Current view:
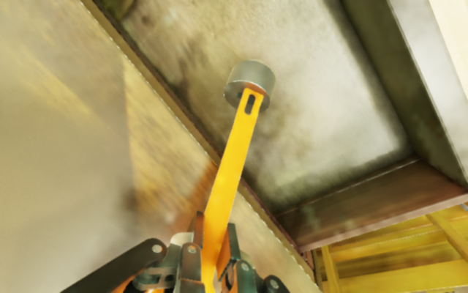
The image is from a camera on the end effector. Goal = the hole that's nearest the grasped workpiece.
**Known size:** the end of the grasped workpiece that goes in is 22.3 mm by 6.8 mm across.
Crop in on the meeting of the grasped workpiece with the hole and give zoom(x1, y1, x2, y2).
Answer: zoom(190, 60, 300, 170)
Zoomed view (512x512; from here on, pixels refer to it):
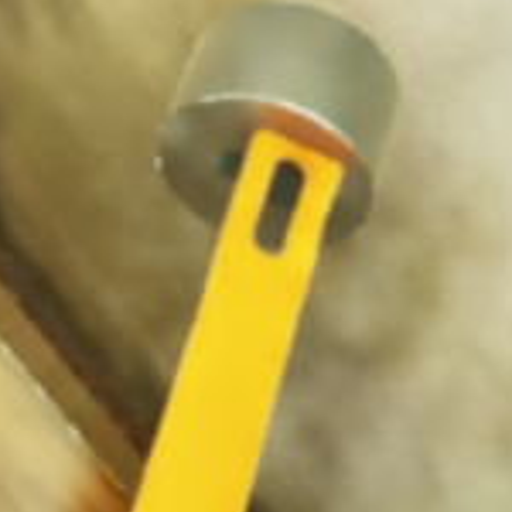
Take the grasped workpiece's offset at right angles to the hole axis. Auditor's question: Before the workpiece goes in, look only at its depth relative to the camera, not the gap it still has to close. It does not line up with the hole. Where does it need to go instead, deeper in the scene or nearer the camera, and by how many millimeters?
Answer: Deeper in the scene, 16.6 mm
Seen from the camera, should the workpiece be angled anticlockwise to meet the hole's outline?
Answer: No
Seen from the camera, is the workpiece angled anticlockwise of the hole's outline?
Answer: Yes
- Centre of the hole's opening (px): [262, 181]
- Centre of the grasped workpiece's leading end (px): [298, 149]
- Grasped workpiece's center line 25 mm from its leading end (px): [272, 235]
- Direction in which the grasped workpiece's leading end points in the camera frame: [0.28, -0.87, 0.41]
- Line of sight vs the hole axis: 52 deg
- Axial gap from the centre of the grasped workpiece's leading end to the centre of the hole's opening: 1.0 mm
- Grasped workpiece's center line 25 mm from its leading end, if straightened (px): [270, 235]
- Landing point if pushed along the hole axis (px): [299, 146]
